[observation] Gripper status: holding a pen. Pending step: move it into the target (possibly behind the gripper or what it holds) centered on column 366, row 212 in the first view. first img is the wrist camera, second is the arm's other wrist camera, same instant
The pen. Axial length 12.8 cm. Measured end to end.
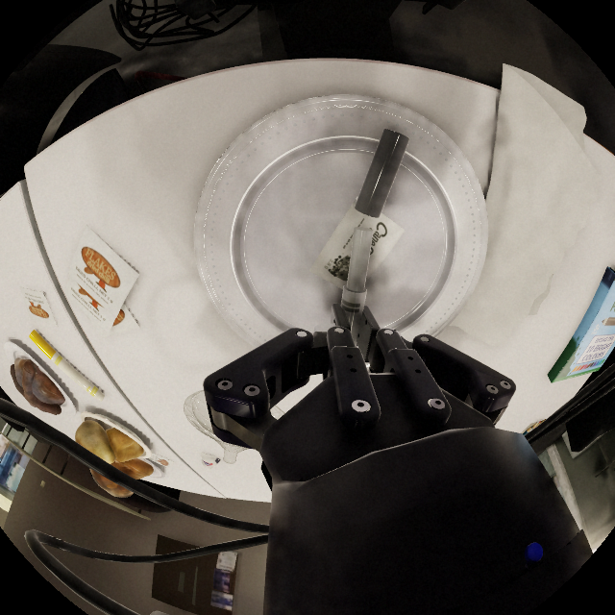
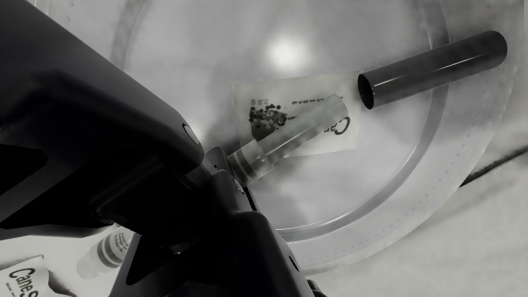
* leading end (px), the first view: (363,228)
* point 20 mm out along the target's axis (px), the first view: (354,244)
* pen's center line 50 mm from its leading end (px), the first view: (352,308)
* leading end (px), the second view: (340,104)
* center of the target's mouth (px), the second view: (365,91)
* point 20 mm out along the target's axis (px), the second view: (315,108)
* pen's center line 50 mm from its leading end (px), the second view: (236,171)
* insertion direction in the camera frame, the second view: [0.94, -0.31, -0.12]
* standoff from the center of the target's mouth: 0.010 m
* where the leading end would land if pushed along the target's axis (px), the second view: (364,96)
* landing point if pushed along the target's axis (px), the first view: (370,212)
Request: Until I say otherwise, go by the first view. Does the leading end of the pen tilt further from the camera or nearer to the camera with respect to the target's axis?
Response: further
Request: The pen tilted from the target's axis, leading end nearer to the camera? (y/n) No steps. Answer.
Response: no
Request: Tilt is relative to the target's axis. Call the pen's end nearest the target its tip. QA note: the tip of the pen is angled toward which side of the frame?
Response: Left
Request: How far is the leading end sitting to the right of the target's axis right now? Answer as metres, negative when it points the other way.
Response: 0.002
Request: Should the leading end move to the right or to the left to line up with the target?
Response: left
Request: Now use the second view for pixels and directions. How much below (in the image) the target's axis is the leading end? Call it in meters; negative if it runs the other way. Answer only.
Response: 0.002
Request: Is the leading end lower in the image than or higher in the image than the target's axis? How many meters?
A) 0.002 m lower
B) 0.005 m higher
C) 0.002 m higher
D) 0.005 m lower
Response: A
